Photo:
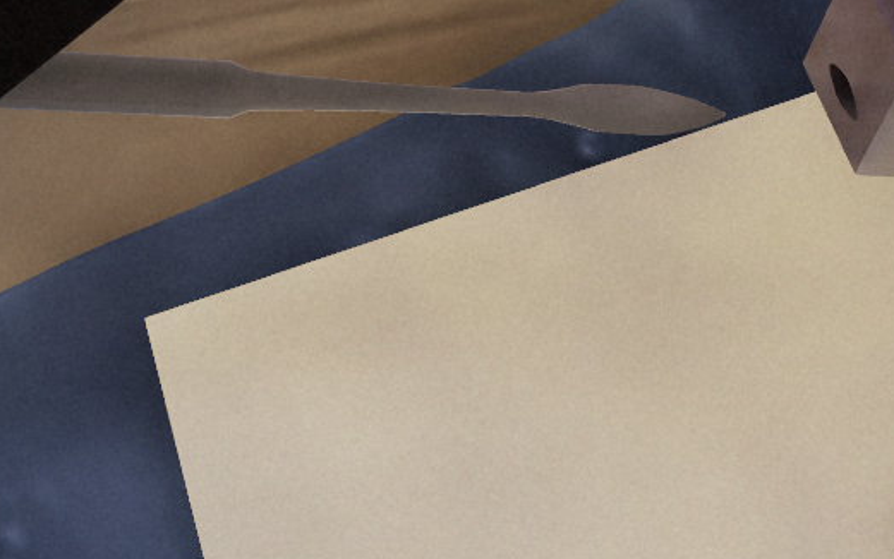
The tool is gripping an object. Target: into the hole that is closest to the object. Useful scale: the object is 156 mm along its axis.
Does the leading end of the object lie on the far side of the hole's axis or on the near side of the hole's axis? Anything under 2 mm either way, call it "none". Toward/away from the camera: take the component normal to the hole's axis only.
far side

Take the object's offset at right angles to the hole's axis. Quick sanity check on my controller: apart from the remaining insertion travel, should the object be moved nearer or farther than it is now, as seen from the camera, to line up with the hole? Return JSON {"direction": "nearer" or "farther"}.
{"direction": "nearer"}
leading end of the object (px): [725, 114]
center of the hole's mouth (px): [843, 90]
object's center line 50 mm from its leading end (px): [233, 92]
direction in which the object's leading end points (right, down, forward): [0.97, 0.01, 0.24]
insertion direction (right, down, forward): [0.97, 0.02, 0.23]
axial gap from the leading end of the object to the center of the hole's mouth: 8.0 mm
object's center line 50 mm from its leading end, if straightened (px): [232, 89]
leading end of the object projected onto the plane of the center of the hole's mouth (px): [797, 117]
